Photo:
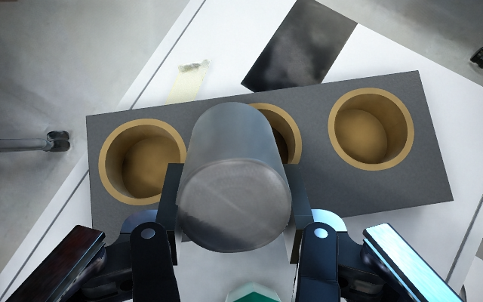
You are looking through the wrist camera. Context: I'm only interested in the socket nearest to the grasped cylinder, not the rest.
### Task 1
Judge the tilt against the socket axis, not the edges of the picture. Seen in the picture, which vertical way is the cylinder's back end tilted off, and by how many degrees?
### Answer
Down, 39°

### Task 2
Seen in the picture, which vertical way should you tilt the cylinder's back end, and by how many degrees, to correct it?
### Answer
Up, 39°

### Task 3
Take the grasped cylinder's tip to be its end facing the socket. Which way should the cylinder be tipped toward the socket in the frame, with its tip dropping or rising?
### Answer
dropping

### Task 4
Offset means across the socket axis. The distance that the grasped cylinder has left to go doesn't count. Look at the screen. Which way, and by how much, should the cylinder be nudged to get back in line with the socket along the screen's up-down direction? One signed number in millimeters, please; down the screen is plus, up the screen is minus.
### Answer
-3.3 mm

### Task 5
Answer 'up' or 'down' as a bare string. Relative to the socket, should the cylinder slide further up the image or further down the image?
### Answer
up

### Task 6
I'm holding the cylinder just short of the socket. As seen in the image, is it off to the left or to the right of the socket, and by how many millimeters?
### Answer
To the left, 14.9 mm

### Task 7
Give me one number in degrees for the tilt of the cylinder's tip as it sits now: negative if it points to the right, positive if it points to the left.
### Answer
+2°

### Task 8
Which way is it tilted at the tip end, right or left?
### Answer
left

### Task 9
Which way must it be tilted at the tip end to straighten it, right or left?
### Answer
right
